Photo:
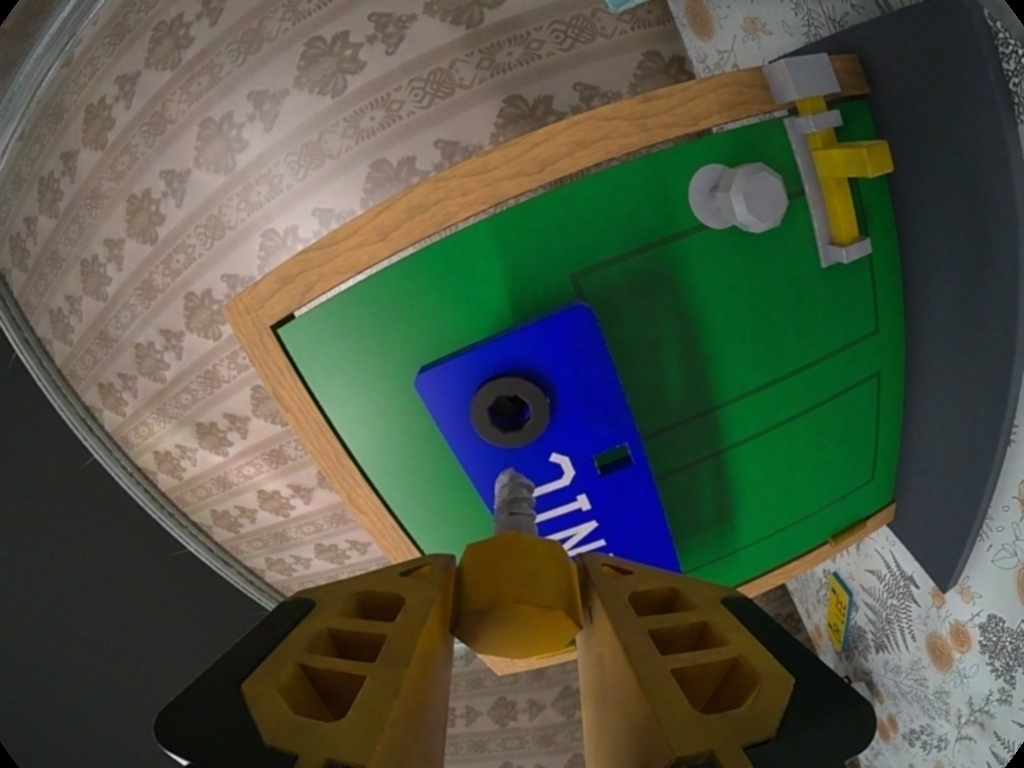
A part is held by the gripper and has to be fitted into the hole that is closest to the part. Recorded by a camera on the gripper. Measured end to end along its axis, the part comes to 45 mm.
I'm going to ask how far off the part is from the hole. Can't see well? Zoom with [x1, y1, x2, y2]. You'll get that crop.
[380, 400, 630, 650]
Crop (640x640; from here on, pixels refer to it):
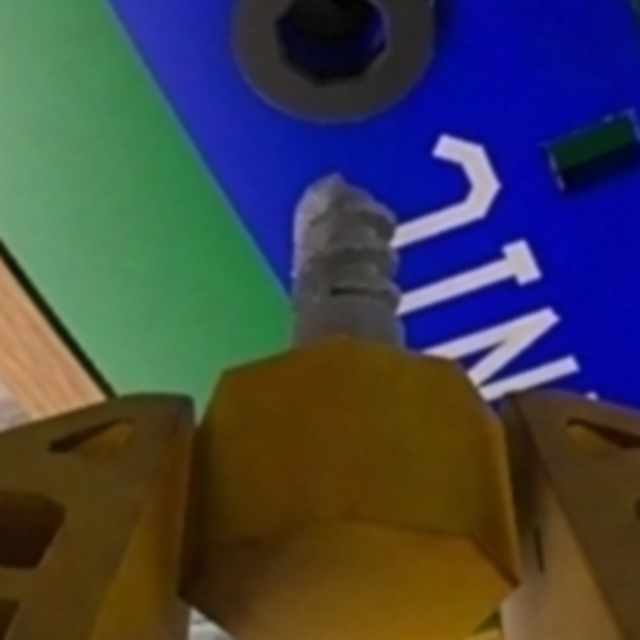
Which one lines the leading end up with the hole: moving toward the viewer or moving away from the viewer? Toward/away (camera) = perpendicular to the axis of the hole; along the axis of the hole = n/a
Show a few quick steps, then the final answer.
Leading end at x=345, y=205, hole at x=332, y=36
Gap along the axis ≈ 21.8 mm
Pushed straight in, it lands at x=344, y=96
Its miss has a component of 60.3 px away from the viewer
Scale that way ≈ 7.39 px/mm
Offset = 60.3 / 7.39 = 8.2 mm
Answer: toward
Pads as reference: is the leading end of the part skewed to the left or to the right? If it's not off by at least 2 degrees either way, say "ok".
ok
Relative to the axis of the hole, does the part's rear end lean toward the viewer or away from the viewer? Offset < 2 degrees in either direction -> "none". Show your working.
If it were straight, the part would be seen about 37° from end-on
It's seen about 43° from end-on
Its rear end leans 43 - 37 = 6° away from the viewer, so its leading end points toward the viewer
Answer: away
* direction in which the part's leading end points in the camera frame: [0.00, -0.50, 0.87]
